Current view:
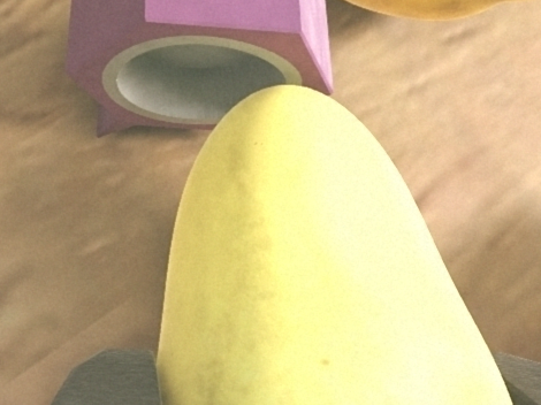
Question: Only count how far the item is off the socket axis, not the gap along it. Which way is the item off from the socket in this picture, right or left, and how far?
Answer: Right, 17.4 mm
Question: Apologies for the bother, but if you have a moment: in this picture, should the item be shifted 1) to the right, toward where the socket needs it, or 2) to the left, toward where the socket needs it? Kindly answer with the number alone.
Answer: 2
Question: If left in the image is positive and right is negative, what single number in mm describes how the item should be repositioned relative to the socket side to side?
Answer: +17.4 mm
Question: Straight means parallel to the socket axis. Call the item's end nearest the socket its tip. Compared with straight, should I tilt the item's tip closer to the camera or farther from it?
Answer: Farther from the camera.
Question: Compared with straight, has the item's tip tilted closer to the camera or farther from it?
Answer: Closer to the camera.
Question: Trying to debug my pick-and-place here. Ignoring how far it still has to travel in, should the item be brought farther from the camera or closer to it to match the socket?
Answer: Farther
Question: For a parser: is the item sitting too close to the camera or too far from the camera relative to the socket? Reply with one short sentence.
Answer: It is too close to the camera.
